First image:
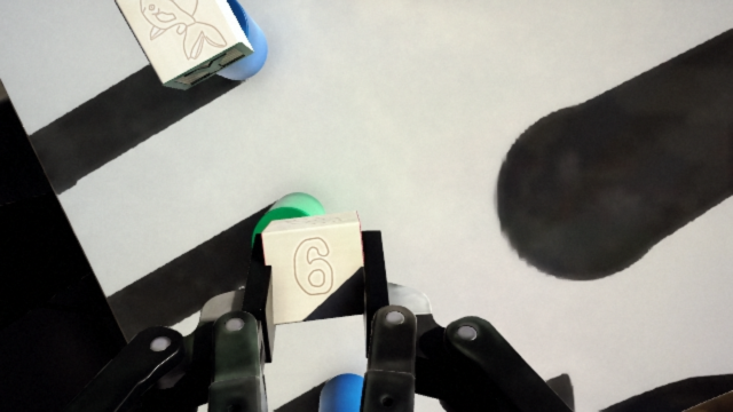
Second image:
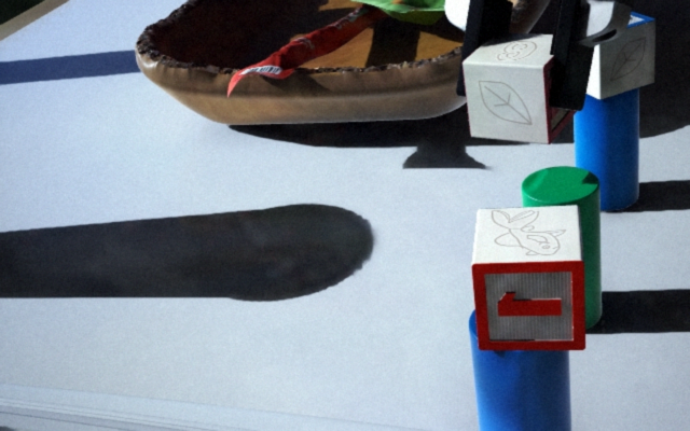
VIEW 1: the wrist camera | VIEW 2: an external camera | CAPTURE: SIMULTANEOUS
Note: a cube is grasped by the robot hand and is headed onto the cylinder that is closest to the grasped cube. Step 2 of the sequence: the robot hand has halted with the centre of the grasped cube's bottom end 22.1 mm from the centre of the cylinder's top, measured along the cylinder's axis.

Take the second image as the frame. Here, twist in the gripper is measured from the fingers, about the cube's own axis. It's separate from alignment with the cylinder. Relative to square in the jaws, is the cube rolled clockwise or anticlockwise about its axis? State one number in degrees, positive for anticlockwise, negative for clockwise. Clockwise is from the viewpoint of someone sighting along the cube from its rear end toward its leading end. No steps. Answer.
5.2

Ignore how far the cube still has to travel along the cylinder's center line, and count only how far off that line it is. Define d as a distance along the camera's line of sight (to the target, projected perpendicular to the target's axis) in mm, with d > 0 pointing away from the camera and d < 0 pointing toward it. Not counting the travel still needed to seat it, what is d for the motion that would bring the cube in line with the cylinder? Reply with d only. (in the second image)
-6.4

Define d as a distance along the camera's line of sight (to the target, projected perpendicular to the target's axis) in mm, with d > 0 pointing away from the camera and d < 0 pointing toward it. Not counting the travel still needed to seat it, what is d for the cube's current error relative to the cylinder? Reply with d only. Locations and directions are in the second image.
6.4
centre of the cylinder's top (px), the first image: x=286, y=243
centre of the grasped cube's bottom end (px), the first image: x=318, y=255
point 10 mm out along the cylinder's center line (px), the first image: x=284, y=249
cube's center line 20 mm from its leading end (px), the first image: x=316, y=267
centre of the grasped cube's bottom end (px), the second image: x=524, y=124
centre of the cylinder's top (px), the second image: x=560, y=183
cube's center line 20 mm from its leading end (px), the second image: x=521, y=74
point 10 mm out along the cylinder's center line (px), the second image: x=559, y=159
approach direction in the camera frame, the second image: [0.14, 0.86, 0.48]
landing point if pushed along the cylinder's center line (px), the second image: x=527, y=176
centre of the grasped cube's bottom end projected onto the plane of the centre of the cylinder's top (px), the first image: x=321, y=243
